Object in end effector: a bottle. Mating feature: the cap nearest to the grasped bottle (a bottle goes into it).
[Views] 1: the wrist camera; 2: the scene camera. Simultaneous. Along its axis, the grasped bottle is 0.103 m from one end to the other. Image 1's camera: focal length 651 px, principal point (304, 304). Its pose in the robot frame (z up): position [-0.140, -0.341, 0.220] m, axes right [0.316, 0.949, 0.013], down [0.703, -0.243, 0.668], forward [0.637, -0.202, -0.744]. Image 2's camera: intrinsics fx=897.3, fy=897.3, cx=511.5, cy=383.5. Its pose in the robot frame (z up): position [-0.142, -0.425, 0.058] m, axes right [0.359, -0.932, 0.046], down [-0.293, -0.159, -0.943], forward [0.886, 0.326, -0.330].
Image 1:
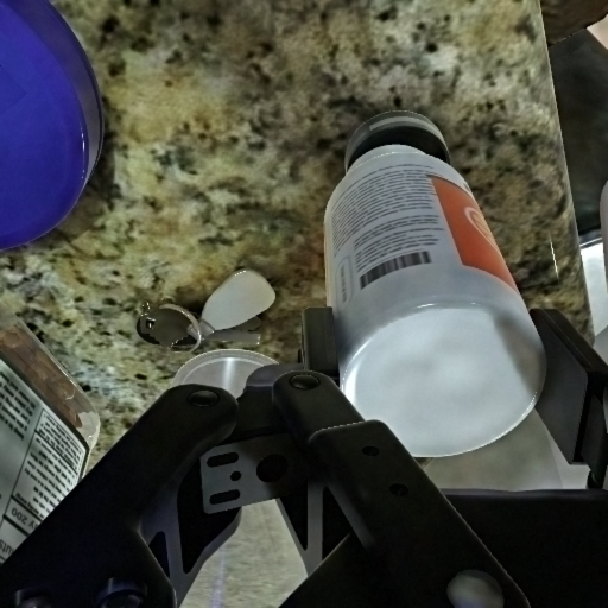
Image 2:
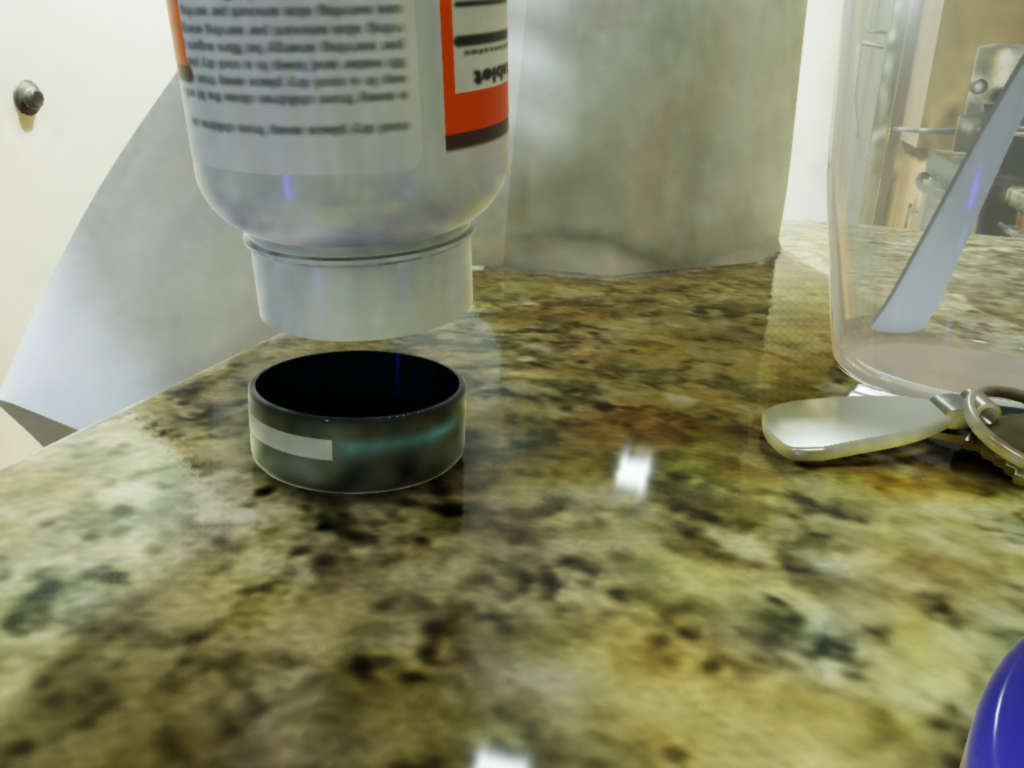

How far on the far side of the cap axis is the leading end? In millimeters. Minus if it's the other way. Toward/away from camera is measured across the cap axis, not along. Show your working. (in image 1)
Image 1: leading end at (391, 193), cap at (398, 174)
Image 2: leading end at (367, 301), cap at (359, 380)
Let g be the gap along the axis, d the offset away from image 1's camera, and s the offset to the right in image 1
s ≈ -3.9 mm
In image 1 it looks 5.9 mm out along the axis: 0.53 g + 0.85 d + 0.01 s = 5.9
In image 2 it looks 13.8 mm out along the axis: 0.94 g + 0.28 d + 0.18 s = 13.8
Solving: g = 16.4 mm, d = -3.2 mm
Answer: -3.2
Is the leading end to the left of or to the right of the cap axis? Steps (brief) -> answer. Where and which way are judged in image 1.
Leading end at (391, 193), cap at (398, 174)
Gap along the axis ≈ 16.3 mm
Pushed straight in, it lands at (387, 169)
Its miss has a component of 10.5 px to the left
Scale that way ≈ 2.67 px/mm
Offset = 10.5 / 2.67 = 3.9 mm
Answer: left
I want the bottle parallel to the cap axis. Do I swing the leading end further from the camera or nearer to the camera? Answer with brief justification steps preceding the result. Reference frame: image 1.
Leading end at (391, 193)
50 mm back along its center line: (409, 266)
If it were straight, that would be at (410, 282)
The difference has a component of 14.7 px nearer to the camera
At about 2.53 px/mm, that's 14.7 / 2.53 = 5.8 mm
Its rear end leans asin(5.8 / 50) = 7° that way, so its leading end points further from the camera
Answer: nearer
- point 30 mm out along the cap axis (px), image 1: (409, 219)
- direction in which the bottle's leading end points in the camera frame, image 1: [0.00, -0.58, 0.82]
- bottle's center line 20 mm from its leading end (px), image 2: (357, 187)
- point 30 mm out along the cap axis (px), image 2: (357, 218)
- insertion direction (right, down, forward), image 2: [-0.05, 0.94, 0.33]
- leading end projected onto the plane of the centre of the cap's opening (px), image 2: (368, 389)
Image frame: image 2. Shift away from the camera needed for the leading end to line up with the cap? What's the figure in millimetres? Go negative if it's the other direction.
4.7
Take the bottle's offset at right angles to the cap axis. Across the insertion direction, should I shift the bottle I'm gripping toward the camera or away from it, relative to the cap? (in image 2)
I should shift it away from the camera.
